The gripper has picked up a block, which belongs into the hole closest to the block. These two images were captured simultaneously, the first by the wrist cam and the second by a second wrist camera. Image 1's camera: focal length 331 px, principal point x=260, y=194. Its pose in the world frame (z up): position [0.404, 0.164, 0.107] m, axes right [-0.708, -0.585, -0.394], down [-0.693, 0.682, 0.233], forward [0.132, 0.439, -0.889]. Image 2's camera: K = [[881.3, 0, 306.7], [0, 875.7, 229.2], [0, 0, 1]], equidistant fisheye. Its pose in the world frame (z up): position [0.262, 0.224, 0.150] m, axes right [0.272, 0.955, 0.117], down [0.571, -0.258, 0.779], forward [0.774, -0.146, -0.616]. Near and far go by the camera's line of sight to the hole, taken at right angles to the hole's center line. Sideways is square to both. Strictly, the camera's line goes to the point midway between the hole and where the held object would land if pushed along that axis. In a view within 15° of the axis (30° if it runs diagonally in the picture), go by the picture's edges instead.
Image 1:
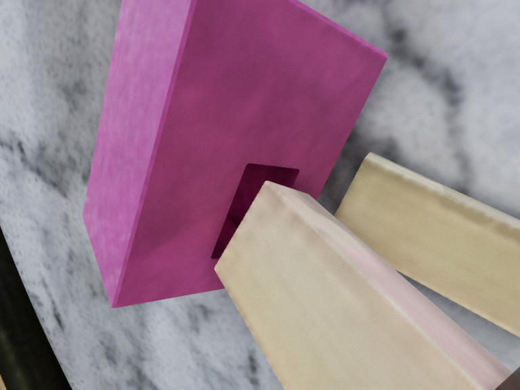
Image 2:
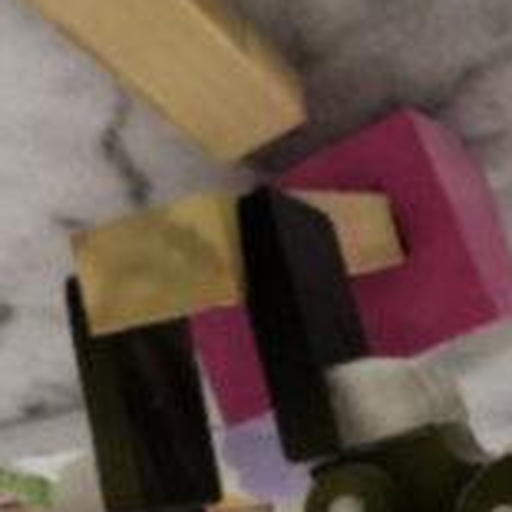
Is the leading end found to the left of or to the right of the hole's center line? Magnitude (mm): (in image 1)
2 mm left
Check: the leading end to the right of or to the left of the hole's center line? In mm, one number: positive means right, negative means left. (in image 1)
-2
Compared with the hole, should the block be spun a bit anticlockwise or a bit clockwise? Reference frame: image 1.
anticlockwise
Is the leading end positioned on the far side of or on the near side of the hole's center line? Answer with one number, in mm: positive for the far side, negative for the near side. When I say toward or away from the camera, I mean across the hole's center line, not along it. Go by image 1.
0
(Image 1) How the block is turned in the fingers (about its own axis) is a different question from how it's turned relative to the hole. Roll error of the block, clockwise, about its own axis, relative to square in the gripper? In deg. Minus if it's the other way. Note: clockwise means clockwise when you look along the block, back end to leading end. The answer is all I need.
7
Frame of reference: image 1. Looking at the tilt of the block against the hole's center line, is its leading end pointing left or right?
right
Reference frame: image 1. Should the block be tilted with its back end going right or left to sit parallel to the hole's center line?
right
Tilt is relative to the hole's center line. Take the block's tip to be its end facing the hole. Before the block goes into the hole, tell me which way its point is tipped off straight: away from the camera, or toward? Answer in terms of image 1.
Away
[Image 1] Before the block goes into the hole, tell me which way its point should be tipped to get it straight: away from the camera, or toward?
Toward
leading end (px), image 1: x=261, y=230
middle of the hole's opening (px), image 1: x=255, y=214
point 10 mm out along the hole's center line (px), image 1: x=279, y=239
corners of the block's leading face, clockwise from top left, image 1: x=264, y=178, x=308, y=193, x=258, y=272, x=212, y=268
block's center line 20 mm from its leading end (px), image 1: x=313, y=292
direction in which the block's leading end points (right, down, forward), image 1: [-0.49, -0.52, 0.70]
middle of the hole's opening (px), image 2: x=342, y=241
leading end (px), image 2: x=341, y=241
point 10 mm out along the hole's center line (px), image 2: x=324, y=241
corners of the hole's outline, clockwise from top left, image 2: x=278, y=231, x=380, y=181, x=411, y=252, x=305, y=300
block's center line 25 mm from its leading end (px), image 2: x=293, y=247
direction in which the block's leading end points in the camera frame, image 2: [0.38, -0.03, 0.92]
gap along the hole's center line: 5 mm
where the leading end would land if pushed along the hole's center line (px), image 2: x=349, y=241
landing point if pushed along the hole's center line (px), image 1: x=251, y=218
